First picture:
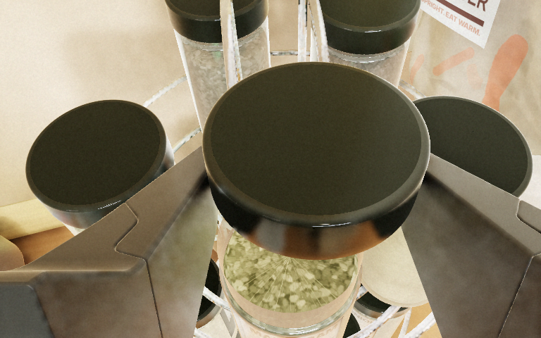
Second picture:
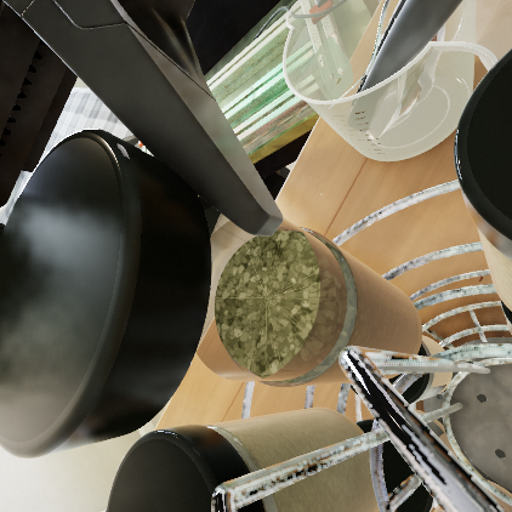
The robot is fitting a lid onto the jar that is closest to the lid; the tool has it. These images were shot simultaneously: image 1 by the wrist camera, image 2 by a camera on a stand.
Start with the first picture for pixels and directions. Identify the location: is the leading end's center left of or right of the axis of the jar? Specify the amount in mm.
5.2 mm right
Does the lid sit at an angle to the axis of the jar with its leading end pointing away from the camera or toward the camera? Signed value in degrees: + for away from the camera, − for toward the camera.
-5
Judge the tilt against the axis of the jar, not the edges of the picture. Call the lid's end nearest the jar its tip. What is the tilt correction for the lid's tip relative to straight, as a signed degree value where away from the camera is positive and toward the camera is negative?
+5°
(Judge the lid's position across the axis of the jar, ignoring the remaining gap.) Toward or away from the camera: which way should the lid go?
Toward the camera
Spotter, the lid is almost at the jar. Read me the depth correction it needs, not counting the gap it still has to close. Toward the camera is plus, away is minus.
+2.3 mm
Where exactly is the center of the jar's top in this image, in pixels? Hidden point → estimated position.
(290, 255)
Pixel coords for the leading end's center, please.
(311, 168)
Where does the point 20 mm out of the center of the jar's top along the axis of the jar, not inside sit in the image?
(289, 223)
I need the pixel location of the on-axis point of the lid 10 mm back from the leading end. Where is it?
(313, 136)
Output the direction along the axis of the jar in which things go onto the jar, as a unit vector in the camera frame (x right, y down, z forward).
[0.05, 0.57, 0.82]
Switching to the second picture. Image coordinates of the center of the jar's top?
(266, 298)
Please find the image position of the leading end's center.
(113, 286)
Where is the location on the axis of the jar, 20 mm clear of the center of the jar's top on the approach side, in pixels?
(214, 282)
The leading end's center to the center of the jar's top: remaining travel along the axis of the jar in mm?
41.8 mm
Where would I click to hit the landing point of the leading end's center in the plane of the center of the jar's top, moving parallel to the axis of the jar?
(257, 317)
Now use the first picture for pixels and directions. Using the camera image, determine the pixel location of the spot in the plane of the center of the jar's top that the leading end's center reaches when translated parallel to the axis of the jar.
(307, 248)
